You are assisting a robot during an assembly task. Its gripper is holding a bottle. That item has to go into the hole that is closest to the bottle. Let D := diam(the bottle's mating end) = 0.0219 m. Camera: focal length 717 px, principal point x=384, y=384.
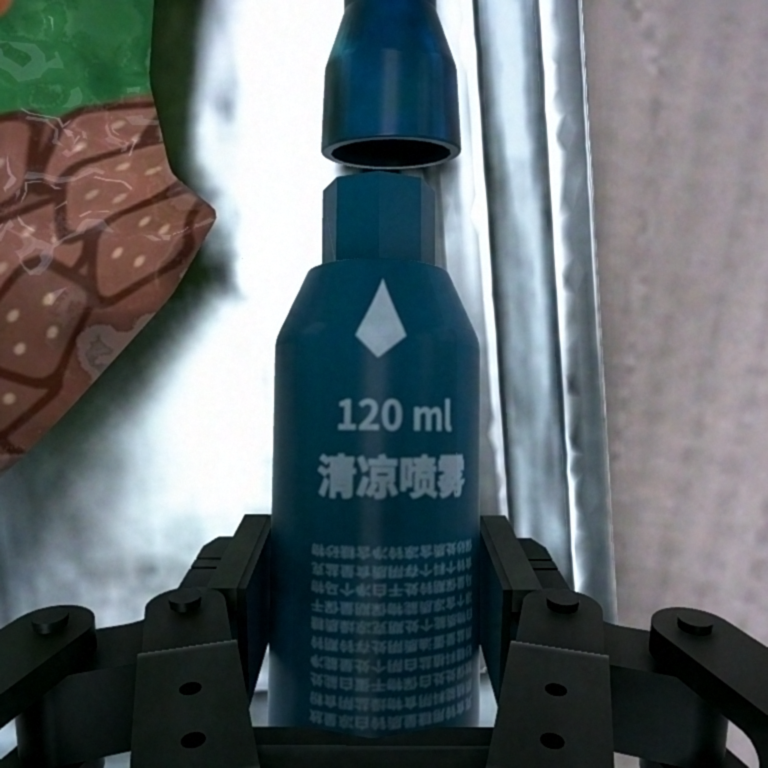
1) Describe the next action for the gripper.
Tilt the bottle's back end 9 deg away from the camera, pivoting on its leading end. Shift the bottle 2.6 mm right. Then slide it straight in.

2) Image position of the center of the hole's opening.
x=391, y=154

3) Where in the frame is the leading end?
x=378, y=191

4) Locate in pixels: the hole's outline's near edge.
x=391, y=139

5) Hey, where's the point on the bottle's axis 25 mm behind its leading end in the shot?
x=377, y=309

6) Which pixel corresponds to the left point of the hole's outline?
x=331, y=154

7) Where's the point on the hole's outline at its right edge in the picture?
x=450, y=153

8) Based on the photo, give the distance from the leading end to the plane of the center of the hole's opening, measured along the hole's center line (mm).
7.5 mm

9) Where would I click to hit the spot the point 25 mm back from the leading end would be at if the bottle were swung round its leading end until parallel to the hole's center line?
x=379, y=310

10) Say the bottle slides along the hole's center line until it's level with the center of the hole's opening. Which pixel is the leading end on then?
x=378, y=154

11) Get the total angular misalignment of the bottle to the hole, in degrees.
9 deg
